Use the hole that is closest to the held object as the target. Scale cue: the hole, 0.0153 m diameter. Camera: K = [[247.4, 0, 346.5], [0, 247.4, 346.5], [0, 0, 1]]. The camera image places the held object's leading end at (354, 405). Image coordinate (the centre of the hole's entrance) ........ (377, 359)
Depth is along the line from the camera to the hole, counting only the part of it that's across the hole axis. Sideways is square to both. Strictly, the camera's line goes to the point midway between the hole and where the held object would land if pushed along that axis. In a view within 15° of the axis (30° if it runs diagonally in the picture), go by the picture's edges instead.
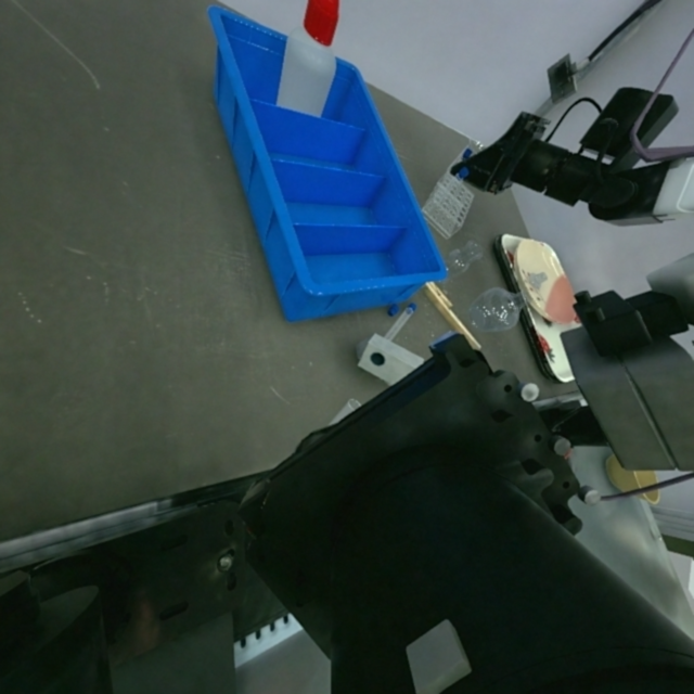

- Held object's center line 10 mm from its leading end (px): (348, 412)
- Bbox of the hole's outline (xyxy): [371, 353, 384, 365]
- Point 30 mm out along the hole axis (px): (368, 374)
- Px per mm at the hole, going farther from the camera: 0.7
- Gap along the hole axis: 78.2 mm
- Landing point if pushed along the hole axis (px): (382, 358)
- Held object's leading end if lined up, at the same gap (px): (349, 405)
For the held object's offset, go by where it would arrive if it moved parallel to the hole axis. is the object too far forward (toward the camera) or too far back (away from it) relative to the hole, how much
too far forward, 3.8 mm
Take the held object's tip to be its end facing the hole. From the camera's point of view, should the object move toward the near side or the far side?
Toward the far side.
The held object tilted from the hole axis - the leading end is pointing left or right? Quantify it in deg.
Right, 7 deg
